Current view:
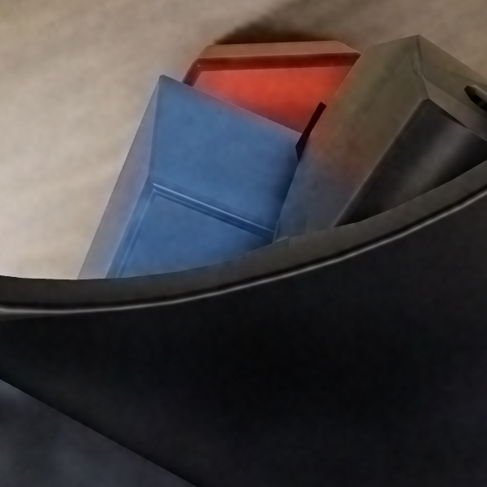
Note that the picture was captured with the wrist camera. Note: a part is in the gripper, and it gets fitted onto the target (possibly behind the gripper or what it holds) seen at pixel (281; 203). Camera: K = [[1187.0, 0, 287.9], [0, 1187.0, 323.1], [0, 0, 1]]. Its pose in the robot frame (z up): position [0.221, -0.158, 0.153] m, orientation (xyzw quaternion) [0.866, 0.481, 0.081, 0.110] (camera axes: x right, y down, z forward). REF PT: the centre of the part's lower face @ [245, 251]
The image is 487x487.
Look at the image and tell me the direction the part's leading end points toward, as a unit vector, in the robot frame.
[-0.18, 0.08, -0.98]
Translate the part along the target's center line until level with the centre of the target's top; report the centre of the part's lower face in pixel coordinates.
[245, 200]
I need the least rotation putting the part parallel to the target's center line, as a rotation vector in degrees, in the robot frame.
[-5, -10, 0]
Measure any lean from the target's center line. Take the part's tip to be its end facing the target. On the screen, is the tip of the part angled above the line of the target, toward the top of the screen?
Yes
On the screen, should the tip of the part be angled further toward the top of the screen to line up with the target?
No
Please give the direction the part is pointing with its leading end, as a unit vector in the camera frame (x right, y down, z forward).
[-0.06, -0.45, 0.89]
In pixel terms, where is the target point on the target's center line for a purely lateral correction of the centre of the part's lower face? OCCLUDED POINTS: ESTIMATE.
[289, 255]
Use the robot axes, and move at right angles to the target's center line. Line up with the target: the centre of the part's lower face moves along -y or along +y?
+y
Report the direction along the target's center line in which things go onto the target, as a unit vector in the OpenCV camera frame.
[-0.03, -0.27, 0.96]
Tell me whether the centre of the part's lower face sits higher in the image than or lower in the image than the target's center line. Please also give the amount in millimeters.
0 mm
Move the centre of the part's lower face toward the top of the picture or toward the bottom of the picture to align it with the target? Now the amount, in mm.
0 mm
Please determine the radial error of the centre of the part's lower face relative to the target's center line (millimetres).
5 mm
